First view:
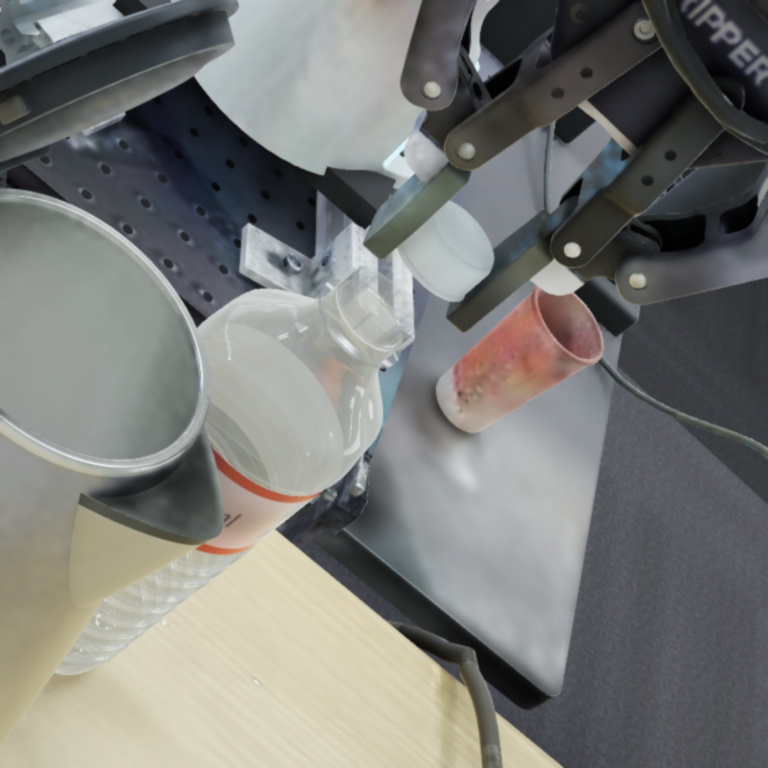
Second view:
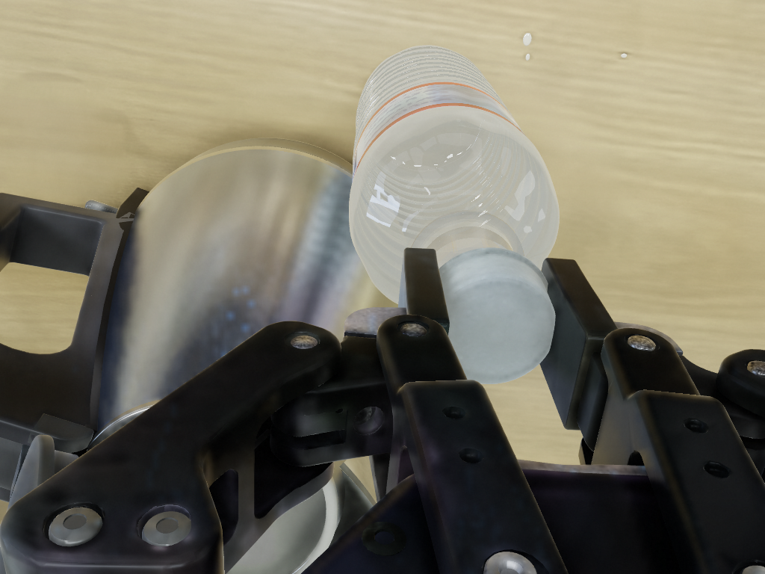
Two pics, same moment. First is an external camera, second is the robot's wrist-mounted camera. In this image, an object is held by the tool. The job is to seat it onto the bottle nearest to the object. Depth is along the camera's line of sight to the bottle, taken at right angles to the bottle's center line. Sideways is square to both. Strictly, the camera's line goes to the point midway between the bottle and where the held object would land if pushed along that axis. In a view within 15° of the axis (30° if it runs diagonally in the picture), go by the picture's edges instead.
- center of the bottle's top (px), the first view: (386, 301)
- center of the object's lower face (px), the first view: (432, 259)
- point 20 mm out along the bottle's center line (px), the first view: (432, 260)
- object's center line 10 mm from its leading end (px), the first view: (456, 239)
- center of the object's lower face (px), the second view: (485, 306)
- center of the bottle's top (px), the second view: (470, 285)
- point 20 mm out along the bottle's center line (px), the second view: (481, 324)
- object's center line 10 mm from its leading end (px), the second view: (492, 328)
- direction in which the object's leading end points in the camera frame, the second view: [-0.02, -0.44, 0.90]
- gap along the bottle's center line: 18.2 mm
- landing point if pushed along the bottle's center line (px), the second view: (475, 272)
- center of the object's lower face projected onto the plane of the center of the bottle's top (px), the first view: (390, 296)

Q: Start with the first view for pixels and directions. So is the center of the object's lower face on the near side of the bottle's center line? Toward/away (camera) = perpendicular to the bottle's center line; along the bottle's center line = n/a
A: no

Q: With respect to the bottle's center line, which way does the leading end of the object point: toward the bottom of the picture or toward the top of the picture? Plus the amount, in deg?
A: up, 0.5°
